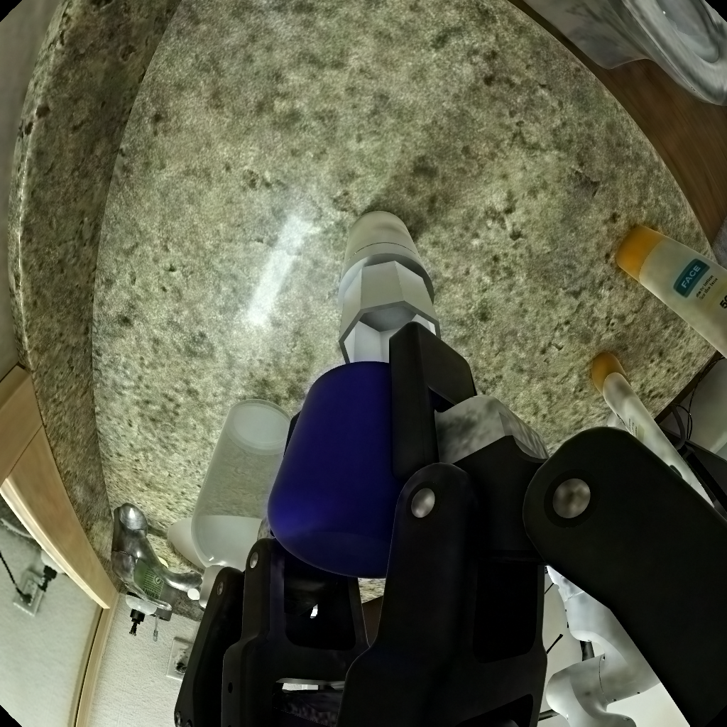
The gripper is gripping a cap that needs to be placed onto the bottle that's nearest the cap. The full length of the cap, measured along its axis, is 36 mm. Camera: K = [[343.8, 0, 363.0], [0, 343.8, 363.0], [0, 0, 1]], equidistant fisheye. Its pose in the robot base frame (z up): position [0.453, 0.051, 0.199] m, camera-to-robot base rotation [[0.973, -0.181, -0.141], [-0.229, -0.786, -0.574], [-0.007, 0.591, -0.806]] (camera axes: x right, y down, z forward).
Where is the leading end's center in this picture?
[375, 420]
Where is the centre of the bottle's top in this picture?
[392, 348]
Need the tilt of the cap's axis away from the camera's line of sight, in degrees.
46°
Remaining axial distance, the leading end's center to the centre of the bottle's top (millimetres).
20.8 mm
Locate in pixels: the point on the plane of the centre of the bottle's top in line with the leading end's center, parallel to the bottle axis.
[374, 369]
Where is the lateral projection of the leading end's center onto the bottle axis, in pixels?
[397, 398]
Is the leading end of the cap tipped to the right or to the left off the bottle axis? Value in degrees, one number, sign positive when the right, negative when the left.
+8
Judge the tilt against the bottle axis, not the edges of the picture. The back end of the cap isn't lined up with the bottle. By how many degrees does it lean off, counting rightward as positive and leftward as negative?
-8°
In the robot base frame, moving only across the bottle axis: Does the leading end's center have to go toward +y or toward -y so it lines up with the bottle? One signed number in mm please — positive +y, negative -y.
+6.1
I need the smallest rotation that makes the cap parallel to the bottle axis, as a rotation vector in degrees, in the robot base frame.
[2, 7, 0]
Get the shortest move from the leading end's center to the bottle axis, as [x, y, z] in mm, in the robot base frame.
[6.6, 6.1, 0.0]
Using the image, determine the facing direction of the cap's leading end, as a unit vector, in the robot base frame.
[0.13, -0.04, -0.99]
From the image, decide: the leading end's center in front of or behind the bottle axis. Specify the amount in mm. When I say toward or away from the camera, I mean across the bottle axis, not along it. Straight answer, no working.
Behind, 7.0 mm
